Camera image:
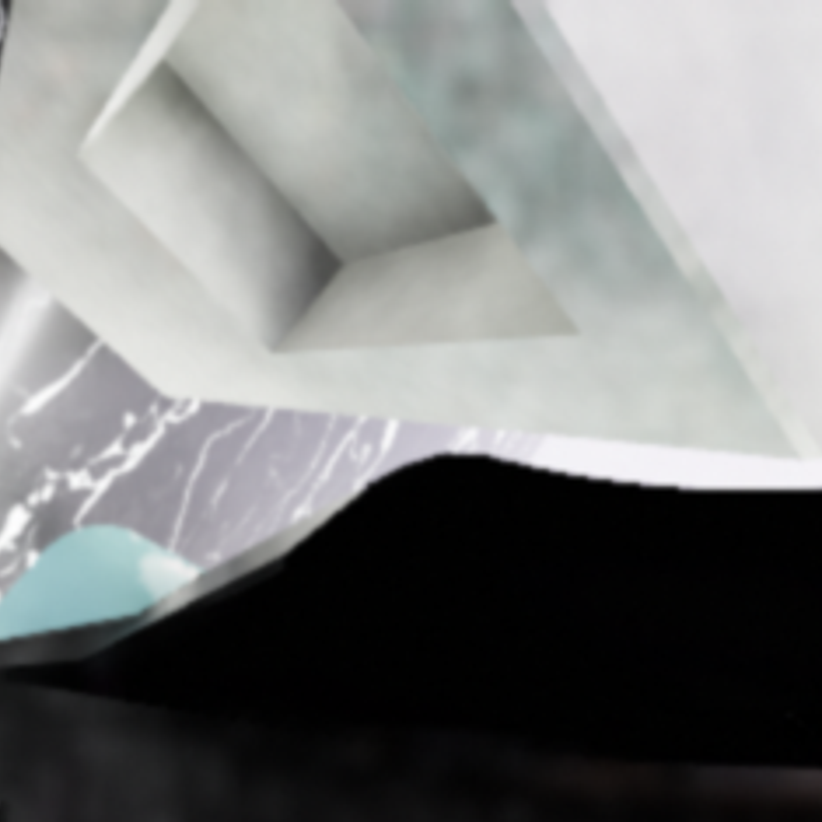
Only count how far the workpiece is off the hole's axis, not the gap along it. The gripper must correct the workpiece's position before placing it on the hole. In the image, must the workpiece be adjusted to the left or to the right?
To the left

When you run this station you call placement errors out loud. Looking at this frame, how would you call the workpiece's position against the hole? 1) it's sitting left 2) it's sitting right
2

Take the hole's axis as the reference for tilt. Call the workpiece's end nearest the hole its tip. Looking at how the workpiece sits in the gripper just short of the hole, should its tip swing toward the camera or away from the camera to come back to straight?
Its tip should swing 5° toward the camera.

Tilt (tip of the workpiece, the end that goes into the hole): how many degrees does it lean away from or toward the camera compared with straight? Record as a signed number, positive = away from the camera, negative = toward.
5°

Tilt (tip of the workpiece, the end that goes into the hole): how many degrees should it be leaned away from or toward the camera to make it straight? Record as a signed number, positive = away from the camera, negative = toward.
-5°

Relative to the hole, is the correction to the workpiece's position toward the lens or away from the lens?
Toward the lens

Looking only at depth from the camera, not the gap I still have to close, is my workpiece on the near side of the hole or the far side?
It's on the far side.

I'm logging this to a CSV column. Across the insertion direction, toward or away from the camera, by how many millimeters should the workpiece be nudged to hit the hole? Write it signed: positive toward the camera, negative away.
15
